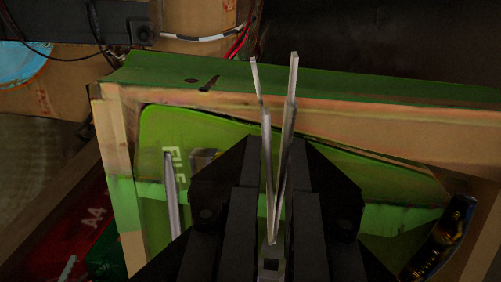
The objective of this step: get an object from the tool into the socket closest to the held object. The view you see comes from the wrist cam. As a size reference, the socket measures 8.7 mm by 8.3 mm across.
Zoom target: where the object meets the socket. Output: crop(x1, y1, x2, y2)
crop(190, 152, 320, 282)
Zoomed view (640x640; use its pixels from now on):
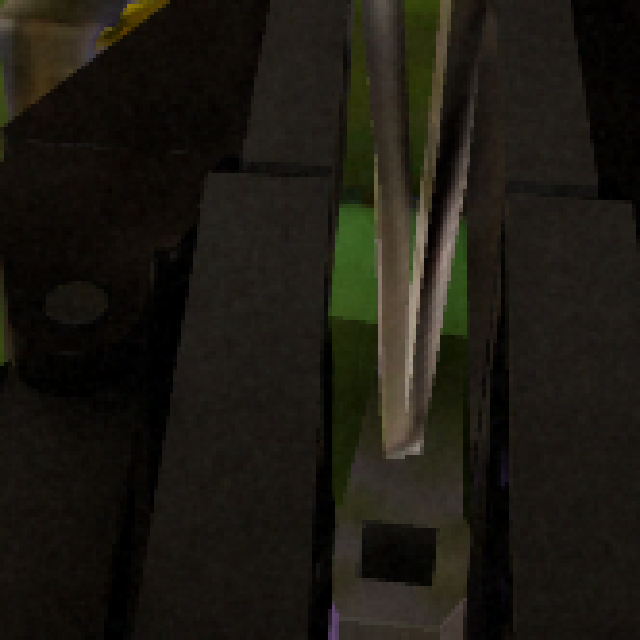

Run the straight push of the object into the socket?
No. Swing the object's back end 8 degrees away from the viewer, pivoting on its leading end. Roll it 10 degrees clockwise, as seen from its back end. Shift the object 1.5 mm away from the viewer. Then guide it straight in.
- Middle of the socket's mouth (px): [397, 553]
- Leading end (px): [400, 434]
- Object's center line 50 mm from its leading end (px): [418, 69]
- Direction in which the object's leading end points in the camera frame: [0.00, 0.82, 0.57]
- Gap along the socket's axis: 19.1 mm
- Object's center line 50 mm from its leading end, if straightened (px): [414, 27]
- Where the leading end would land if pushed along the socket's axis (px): [395, 563]
